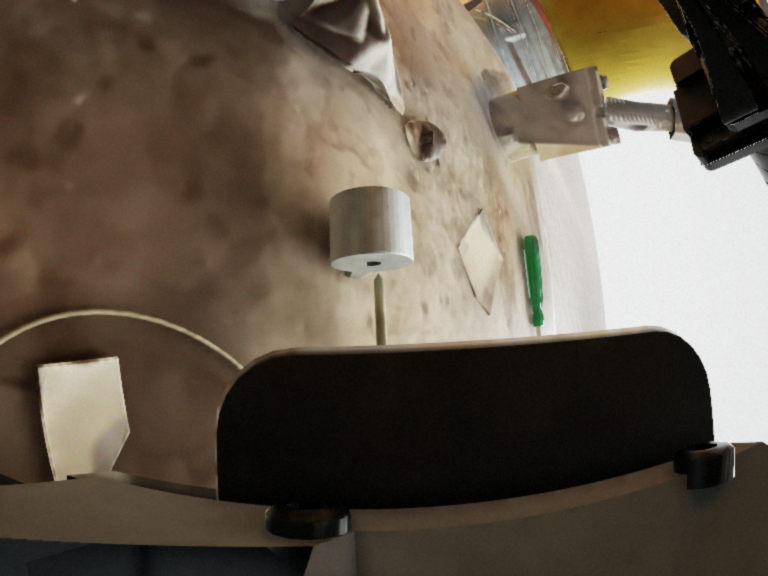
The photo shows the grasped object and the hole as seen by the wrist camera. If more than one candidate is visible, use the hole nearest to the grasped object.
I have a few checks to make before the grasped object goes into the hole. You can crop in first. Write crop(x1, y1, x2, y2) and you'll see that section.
crop(310, 250, 410, 350)
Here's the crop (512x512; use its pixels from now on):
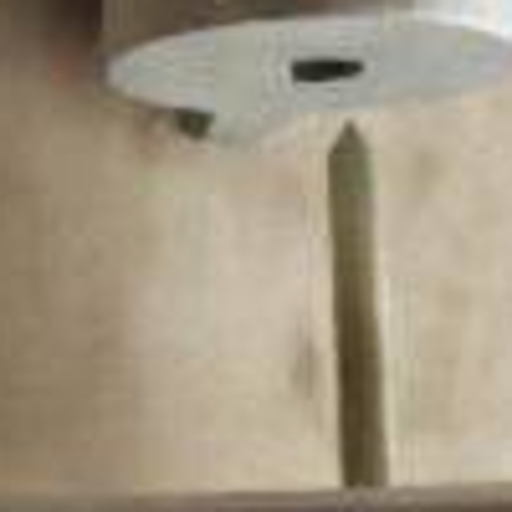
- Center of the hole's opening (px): [317, 70]
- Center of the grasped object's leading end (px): [351, 117]
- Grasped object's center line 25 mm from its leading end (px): [367, 457]
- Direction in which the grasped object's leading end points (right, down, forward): [-0.05, -0.96, 0.29]
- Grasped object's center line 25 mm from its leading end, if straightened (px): [366, 462]
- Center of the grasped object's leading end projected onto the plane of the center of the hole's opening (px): [348, 69]

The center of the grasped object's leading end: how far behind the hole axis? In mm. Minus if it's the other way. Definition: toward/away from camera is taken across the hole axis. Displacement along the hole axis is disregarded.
0.2

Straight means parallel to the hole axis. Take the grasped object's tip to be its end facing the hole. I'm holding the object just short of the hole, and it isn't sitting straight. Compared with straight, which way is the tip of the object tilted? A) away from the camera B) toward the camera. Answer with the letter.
A

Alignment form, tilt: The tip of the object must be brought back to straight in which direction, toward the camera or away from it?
The tip must be brought back 8° toward the camera.

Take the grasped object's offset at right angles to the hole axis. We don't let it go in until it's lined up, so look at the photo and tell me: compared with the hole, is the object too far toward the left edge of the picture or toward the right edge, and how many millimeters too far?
Toward the right edge, 2.3 mm

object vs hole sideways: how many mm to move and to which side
2.3 mm, left
